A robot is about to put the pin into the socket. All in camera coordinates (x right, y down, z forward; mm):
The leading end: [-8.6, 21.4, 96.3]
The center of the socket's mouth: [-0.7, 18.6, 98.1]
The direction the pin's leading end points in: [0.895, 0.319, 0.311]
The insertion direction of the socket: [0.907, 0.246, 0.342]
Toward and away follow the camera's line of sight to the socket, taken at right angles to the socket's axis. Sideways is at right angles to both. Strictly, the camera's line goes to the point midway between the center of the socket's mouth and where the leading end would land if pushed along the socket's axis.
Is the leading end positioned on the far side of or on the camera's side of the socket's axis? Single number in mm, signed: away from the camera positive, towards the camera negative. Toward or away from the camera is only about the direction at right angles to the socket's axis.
1.7
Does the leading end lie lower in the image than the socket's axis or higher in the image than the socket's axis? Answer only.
Lower
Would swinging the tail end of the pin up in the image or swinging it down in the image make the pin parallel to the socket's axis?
Down
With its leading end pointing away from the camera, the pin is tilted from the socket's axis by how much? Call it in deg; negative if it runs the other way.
-1
